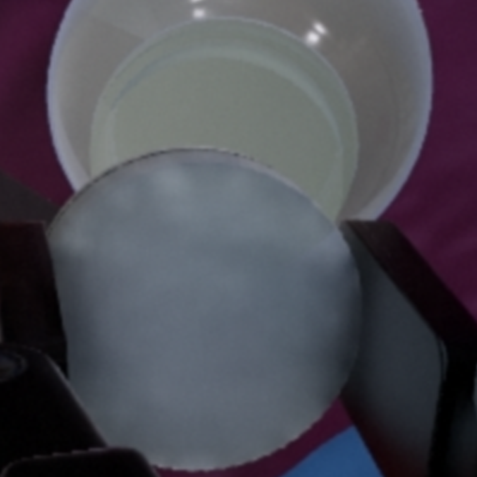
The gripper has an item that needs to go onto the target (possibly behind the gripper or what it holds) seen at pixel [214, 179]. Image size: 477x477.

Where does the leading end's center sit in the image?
(185, 295)

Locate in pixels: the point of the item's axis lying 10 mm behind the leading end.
(197, 320)

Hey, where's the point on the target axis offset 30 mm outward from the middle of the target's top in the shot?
(201, 254)

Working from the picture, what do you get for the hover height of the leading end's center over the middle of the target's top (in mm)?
24

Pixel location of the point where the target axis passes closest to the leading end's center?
(204, 236)

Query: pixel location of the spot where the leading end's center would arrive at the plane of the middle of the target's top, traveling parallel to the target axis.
(196, 232)

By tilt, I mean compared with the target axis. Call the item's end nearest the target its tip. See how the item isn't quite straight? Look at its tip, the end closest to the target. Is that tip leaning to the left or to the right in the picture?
Left

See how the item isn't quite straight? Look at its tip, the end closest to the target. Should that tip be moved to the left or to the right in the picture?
Right

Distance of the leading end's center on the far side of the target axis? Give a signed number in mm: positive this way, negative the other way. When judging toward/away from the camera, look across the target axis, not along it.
+8

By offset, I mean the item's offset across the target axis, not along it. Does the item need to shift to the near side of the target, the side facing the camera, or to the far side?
near

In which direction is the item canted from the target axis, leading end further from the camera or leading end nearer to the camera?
further

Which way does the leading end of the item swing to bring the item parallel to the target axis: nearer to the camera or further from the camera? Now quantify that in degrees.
7° nearer
